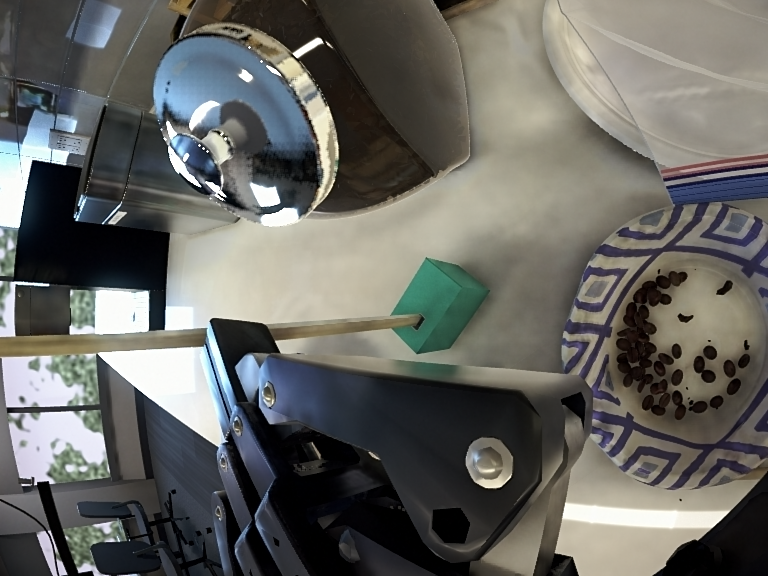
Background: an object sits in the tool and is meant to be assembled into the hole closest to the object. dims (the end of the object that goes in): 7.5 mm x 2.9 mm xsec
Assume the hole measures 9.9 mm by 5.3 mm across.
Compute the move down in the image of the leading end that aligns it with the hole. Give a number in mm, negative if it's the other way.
1.6
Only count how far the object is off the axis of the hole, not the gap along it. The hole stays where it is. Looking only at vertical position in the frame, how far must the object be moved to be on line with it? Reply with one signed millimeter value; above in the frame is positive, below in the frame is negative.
-1.6 mm
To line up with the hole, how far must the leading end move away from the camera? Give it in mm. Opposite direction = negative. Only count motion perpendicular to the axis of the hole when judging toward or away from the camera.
1.9
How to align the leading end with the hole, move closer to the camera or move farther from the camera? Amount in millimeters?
1.9 mm farther
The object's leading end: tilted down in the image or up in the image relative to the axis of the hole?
up
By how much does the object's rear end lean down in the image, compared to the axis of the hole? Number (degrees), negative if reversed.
2
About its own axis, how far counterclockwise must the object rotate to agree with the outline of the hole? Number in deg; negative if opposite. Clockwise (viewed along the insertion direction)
-1
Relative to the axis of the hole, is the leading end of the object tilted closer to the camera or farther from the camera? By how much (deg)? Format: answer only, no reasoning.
3 deg farther
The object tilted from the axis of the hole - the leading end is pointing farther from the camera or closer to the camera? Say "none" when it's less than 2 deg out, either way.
farther
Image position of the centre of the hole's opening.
x=418, y=322
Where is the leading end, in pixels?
x=417, y=319
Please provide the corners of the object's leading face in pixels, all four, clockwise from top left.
x=418, y=313, x=421, y=316, x=415, y=325, x=412, y=322
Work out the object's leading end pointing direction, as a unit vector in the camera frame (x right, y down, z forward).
[0.57, 0.02, 0.82]
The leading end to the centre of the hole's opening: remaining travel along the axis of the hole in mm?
4.0 mm
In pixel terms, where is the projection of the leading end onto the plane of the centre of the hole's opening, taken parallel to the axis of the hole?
x=420, y=319
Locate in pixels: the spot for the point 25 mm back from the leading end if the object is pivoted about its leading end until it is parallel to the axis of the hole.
x=392, y=320
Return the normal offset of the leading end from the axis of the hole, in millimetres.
2.5
